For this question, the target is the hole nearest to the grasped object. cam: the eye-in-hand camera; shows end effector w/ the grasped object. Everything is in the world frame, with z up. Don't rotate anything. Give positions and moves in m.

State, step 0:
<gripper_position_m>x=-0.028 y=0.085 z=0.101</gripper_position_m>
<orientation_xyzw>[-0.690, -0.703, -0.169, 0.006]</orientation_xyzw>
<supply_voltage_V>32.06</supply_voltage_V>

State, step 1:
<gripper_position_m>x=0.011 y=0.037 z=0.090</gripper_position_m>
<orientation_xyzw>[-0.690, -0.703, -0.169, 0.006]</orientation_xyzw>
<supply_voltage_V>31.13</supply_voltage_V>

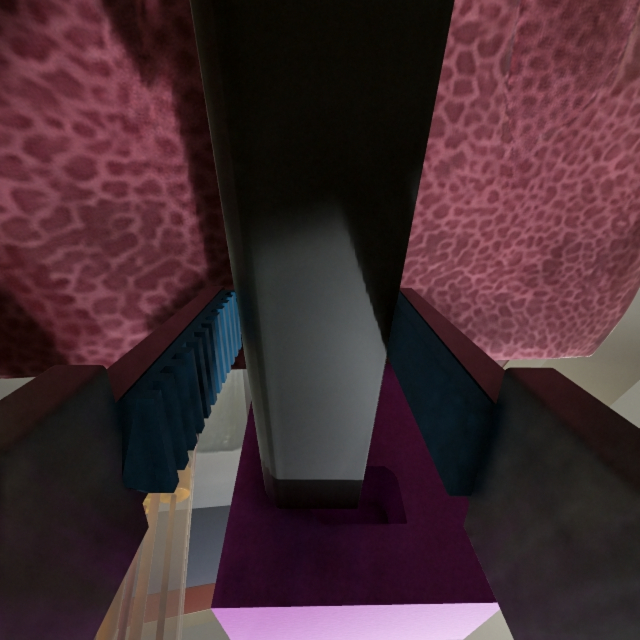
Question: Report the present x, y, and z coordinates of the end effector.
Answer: x=0.011 y=0.037 z=0.090
